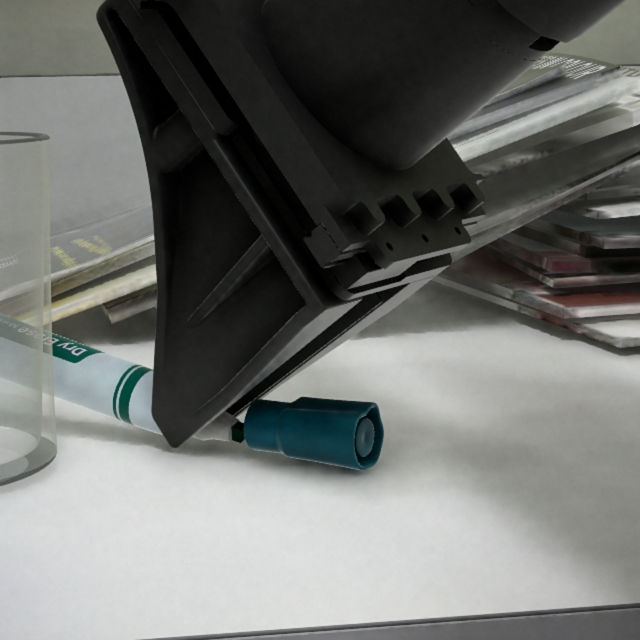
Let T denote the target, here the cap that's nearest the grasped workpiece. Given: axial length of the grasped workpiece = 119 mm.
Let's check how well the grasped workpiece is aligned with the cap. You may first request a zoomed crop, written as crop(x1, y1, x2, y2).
crop(200, 380, 310, 490)
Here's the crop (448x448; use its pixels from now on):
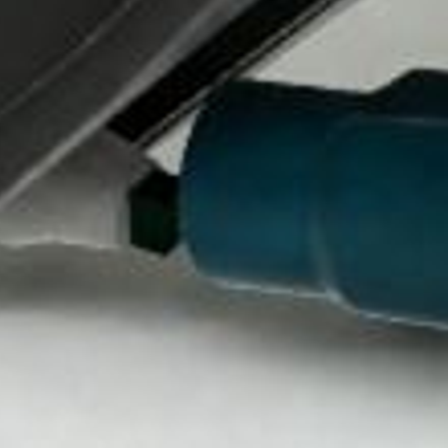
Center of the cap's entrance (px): (231, 181)
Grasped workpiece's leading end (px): (204, 219)
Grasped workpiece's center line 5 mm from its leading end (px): (143, 198)
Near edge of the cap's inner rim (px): (182, 175)
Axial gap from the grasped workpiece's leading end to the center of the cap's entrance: 3.6 mm
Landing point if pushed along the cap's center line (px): (249, 225)

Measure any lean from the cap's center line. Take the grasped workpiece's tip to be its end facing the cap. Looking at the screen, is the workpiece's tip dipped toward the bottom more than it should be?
Yes

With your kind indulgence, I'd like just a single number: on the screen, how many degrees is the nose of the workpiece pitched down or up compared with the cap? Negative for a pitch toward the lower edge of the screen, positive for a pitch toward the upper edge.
-11°
